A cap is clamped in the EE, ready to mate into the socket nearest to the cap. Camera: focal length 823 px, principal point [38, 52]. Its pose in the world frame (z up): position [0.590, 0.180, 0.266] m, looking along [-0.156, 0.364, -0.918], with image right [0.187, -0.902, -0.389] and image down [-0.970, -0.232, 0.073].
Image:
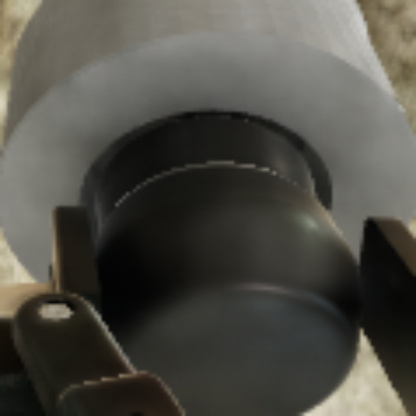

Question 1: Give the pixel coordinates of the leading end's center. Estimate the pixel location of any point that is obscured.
[202, 200]
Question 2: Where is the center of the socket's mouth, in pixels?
[203, 208]
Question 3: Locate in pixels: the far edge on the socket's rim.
[216, 290]
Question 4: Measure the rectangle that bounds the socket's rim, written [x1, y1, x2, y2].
[78, 110, 331, 290]
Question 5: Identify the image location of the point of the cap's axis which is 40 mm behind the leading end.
[231, 355]
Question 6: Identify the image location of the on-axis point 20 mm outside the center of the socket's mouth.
[214, 277]
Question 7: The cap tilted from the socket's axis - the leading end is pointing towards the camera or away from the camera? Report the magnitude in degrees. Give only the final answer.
Away, 1°
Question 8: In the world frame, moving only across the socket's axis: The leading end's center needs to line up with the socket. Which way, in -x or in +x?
-x
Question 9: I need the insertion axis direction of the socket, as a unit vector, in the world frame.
[0.43, 0.38, -0.82]
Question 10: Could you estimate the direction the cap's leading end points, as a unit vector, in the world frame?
[0.41, 0.40, -0.82]
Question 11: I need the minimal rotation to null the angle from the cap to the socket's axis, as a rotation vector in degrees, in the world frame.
[-1, -1, -1]
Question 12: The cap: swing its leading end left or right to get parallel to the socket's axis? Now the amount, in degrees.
Right, 1°
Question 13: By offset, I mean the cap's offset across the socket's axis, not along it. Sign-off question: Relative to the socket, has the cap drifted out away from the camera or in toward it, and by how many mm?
In toward the camera, 5.2 mm
